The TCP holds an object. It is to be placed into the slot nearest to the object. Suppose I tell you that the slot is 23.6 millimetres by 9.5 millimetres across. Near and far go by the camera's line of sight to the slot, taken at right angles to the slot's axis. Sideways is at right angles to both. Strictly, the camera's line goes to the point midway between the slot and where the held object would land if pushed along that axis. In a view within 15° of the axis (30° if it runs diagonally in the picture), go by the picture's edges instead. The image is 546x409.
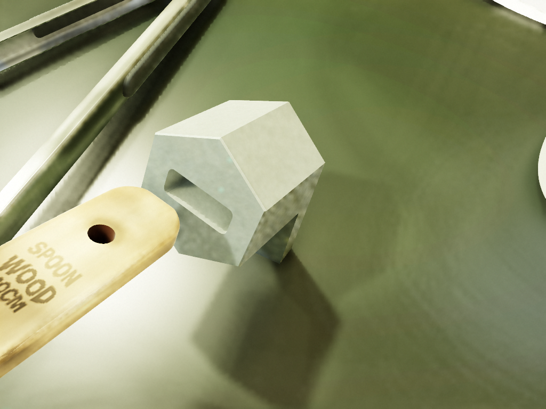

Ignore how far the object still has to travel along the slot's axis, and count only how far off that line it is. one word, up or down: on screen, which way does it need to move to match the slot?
down

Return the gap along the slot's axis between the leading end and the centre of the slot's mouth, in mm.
12.7 mm

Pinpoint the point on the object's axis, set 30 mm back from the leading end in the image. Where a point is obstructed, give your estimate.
[71, 263]

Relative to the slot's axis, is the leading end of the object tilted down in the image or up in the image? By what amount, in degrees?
0°

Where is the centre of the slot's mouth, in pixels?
[197, 201]

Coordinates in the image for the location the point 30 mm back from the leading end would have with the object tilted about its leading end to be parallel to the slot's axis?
[70, 262]

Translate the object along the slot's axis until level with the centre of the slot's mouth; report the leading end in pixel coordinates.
[189, 189]

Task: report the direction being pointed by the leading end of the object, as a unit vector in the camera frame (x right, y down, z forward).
[0.48, -0.41, 0.78]

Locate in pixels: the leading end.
[160, 207]
